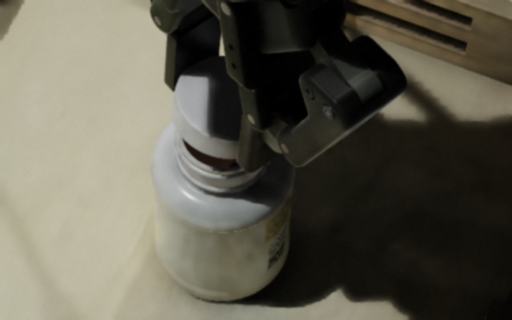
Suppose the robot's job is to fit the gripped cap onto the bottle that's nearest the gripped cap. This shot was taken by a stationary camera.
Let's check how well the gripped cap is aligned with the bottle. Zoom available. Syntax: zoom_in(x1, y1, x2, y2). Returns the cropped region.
zoom_in(130, 50, 330, 250)
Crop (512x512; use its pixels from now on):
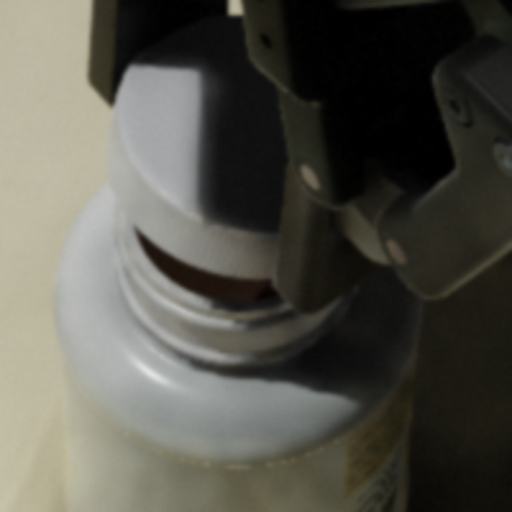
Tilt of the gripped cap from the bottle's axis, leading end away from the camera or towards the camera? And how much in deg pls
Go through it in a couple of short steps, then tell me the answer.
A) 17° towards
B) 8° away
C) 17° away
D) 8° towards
Leading end at (240, 167)
10 mm back along its center line: (253, 126)
If it were straight, that would be at (240, 133)
The difference has a component of 8.1 px away from the camera
At about 5.98 px/mm, that's 8.1 / 5.98 = 1.4 mm
Its rear end leans asin(1.4 / 10) = 8° that way, so its leading end points towards the camera
Answer: D
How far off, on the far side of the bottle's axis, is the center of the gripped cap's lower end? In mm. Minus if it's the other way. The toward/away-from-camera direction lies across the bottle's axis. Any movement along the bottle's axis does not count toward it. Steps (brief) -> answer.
Leading end at (240, 167), bottle at (238, 207)
Gap along the axis ≈ 11.6 mm
Pushed straight on, it lands at (240, 206)
Its miss has a component of 1.4 px away from the camera
Scale that way ≈ 5.87 px/mm
Offset = 1.4 / 5.87 = 0.2 mm
Answer: 0.2
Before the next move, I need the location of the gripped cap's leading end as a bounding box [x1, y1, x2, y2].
[104, 58, 375, 280]
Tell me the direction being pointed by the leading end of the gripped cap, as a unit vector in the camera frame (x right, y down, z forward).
[-0.20, 0.58, 0.79]
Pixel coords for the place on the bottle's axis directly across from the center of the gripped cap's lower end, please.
(239, 168)
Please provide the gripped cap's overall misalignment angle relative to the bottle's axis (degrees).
13°
